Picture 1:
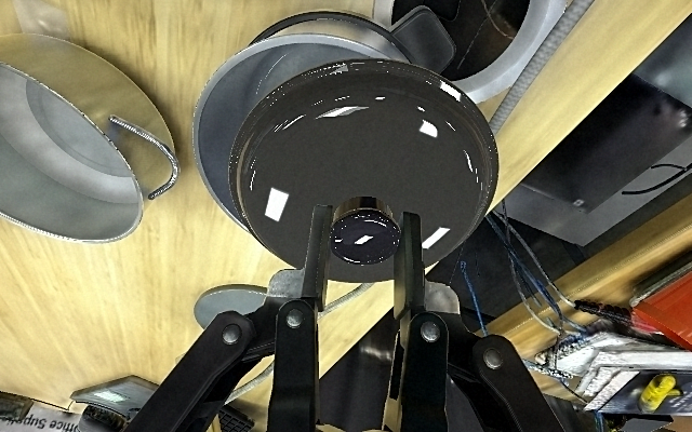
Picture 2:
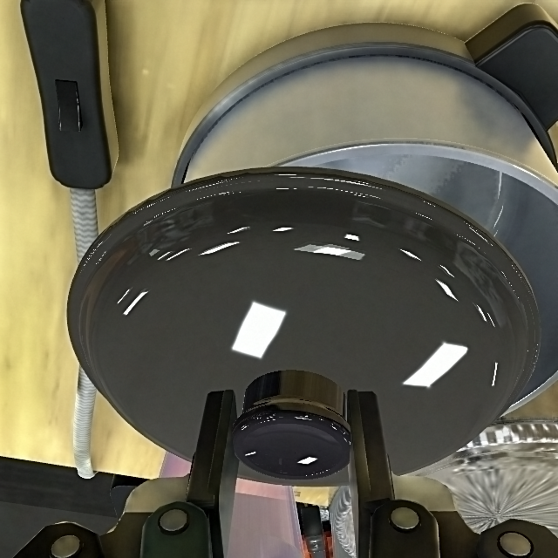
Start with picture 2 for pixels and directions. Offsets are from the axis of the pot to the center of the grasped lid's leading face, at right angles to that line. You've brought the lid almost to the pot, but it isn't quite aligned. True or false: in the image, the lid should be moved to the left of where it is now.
False

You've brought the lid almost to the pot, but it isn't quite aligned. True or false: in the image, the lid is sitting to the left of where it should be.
True

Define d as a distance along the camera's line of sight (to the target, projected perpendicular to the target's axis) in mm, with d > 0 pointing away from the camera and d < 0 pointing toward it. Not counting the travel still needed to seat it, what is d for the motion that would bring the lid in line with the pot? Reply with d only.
4.4

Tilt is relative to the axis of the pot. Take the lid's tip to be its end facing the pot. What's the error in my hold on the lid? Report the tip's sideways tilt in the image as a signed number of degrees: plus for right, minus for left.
4°

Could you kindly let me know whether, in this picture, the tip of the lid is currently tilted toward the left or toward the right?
The tip is tilted toward the right.

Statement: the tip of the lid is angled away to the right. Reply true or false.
true
